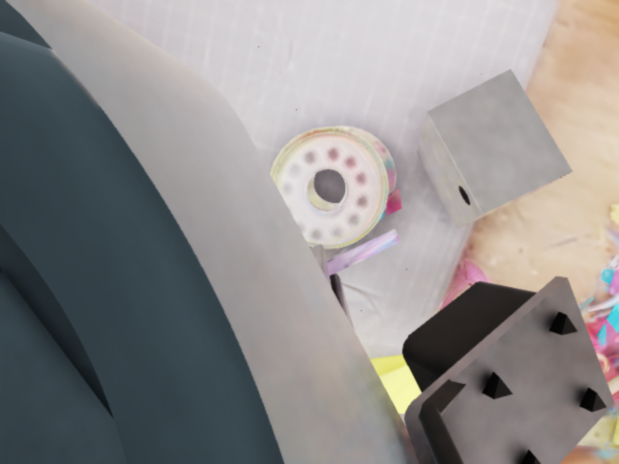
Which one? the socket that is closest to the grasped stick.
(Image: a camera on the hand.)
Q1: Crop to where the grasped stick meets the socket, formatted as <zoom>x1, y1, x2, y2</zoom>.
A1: <zoom>320, 130, 520, 330</zoom>
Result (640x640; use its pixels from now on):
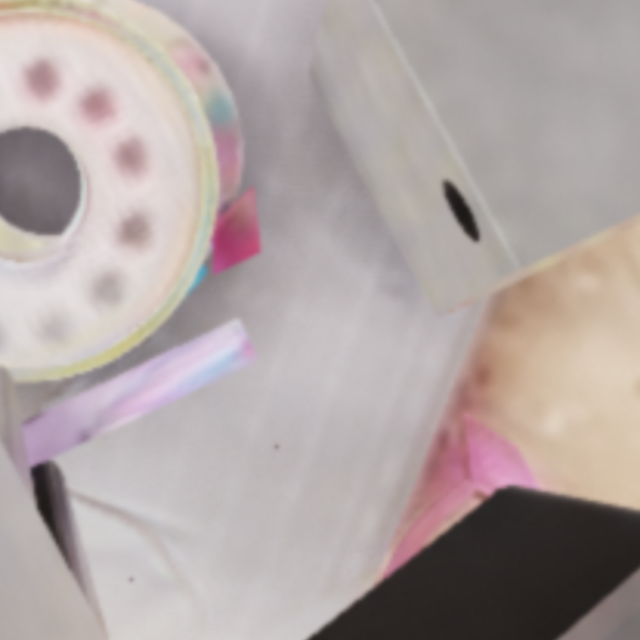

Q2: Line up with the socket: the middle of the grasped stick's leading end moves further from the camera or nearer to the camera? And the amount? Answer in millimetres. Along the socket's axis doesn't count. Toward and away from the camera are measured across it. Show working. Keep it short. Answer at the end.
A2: Leading end at (249, 338), socket at (460, 210)
Gap along the axis ≈ 29.0 mm
Pushed straight in, it lands at (464, 236)
Its miss has a component of 8.1 px further from the camera
Scale that way ≈ 2.08 px/mm
Offset = 8.1 / 2.08 = 3.9 mm
Final answer: Nearer, 3.9 mm
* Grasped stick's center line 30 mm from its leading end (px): (35, 440)
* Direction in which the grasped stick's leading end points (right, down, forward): [0.89, -0.44, -0.14]
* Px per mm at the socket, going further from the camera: 2.1
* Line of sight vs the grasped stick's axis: 87 degrees
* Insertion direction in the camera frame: [0.89, -0.44, -0.12]
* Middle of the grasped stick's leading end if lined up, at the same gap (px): (240, 316)
